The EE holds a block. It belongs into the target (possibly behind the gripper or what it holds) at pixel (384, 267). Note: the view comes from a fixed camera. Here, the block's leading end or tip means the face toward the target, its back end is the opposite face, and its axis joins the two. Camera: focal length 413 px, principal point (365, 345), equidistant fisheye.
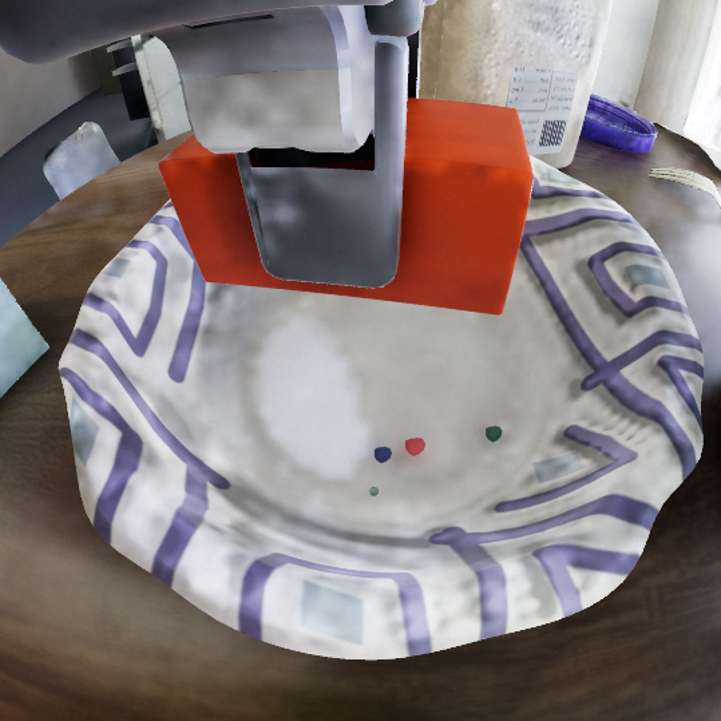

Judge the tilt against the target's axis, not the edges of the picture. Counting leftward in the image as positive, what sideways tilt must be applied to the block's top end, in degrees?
-3°

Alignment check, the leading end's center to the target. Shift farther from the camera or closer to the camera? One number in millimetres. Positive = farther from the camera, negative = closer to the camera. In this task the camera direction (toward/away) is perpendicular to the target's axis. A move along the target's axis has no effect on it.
0

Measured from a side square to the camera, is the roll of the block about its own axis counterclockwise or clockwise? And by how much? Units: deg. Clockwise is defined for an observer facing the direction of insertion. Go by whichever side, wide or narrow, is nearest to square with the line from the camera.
clockwise, 17 deg

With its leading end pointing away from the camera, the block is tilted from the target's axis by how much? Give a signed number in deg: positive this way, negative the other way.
0

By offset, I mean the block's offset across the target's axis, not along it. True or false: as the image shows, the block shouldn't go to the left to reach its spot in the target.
True

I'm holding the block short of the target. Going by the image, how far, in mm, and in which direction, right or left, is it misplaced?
6 mm, left
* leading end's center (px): (358, 249)
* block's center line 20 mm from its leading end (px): (350, 162)
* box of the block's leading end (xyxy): [203, 206, 502, 318]
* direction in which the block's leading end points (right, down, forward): [0.06, 0.62, 0.78]
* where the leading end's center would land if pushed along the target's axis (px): (358, 268)
